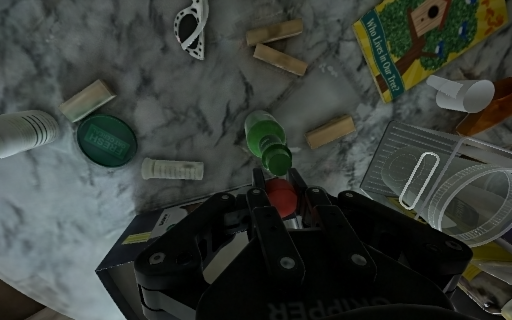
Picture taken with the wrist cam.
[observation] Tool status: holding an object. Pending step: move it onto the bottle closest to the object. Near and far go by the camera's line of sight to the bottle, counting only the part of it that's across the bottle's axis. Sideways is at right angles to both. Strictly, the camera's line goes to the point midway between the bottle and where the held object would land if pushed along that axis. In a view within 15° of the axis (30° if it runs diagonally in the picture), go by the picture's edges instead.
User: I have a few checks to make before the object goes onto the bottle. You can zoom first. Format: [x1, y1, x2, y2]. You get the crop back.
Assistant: [240, 140, 340, 240]
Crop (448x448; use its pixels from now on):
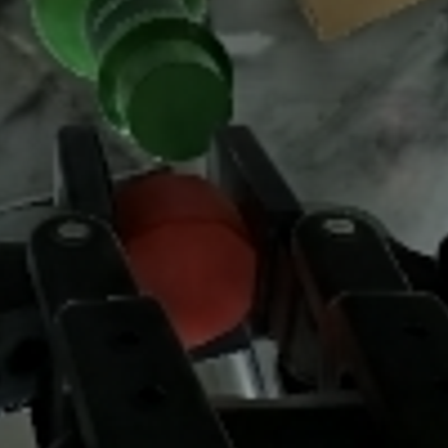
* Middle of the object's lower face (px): (167, 235)
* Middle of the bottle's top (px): (180, 113)
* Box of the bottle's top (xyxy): [126, 61, 233, 162]
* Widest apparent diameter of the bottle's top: 109 px
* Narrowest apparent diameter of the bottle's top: 98 px
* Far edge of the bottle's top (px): (198, 158)
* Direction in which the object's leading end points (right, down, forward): [-0.09, -0.36, 0.93]
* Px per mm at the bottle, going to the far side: 4.9
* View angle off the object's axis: 32°
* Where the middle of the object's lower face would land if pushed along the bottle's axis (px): (142, 163)

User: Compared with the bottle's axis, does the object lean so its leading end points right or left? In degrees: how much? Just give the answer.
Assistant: 0°

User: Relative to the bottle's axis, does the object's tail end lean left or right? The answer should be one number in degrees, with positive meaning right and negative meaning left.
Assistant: 0

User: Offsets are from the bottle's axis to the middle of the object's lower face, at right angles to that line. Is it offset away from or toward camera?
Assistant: Away
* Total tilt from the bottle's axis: 1°
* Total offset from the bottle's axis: 12.2 mm
